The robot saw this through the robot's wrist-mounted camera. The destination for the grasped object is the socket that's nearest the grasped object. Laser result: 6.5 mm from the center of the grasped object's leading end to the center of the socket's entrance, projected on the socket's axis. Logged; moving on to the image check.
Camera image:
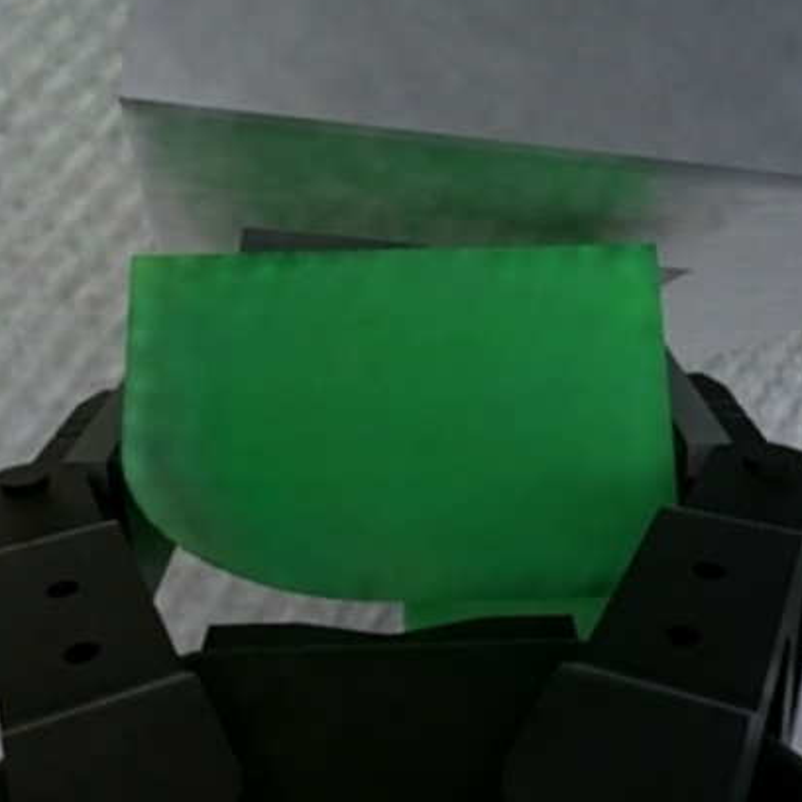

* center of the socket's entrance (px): x=429, y=296
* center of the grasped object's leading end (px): x=401, y=314
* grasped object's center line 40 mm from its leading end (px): x=406, y=593
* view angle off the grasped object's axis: 76°
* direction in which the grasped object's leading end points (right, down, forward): [-0.02, -0.97, 0.26]
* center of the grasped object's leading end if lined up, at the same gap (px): x=428, y=334
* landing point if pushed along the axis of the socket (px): x=403, y=271

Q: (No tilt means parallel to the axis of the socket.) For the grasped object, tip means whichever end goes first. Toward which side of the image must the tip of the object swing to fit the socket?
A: Right

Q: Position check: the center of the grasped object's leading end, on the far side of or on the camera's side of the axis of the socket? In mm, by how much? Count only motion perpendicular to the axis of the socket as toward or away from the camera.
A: camera's side, 17 mm

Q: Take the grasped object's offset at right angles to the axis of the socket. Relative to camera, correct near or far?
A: Far

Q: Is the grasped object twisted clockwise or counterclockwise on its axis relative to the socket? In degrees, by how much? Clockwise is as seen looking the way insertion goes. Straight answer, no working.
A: counterclockwise, 12°

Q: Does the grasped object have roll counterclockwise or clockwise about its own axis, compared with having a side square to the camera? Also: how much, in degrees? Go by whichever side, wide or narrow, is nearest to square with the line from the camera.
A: counterclockwise, 2°

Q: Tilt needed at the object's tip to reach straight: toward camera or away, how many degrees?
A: Toward, 3°

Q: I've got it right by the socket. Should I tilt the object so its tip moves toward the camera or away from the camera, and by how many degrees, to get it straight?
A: Tip toward the camera, 3°
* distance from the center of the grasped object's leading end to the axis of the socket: 17 mm
